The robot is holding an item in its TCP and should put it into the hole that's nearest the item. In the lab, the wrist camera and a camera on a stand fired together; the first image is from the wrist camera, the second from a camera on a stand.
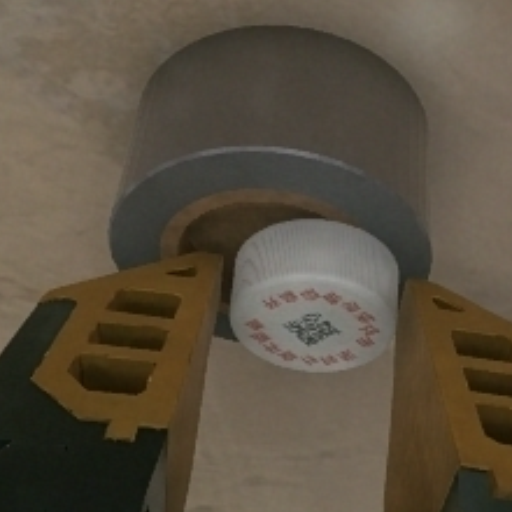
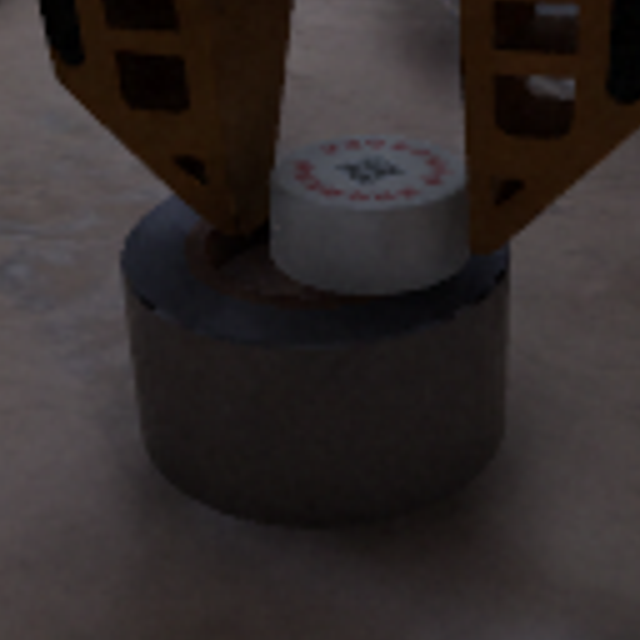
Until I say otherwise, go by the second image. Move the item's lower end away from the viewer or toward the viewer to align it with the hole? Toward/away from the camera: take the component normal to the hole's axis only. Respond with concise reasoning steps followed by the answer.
The second image: leading end at [371, 248], hole at [315, 242]
The first image: leading end at [316, 272], hole at [268, 261]
Let g be the gap along the axis, d the offset away from the second image's camera, and s the offset to the right in the second image
s ≈ 8.6 mm
In the second image it looks -1.2 mm out along the axis: 0.89 g + 0.46 d - 0.01 s = -1.2
In the first image it looks 1.0 mm out along the axis: 0.8 g - 0.58 d - 0.15 s = 1.0
Solving: g = 0.5 mm, d = -3.3 mm
Answer: away

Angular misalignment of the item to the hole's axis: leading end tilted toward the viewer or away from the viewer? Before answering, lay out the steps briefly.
If it were straight, the item would be seen about 62° from end-on
It's seen about 64° from end-on
Its tail end leans 64 - 62 = 2° away from the viewer, so its leading end points toward the viewer
Answer: toward
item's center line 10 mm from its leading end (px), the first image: [312, 316]
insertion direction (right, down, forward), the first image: [0.08, -0.78, 0.62]
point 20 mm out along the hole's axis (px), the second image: [311, 120]
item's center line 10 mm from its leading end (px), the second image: [370, 187]
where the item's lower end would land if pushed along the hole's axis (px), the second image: [371, 251]
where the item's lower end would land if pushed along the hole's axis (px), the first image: [316, 270]
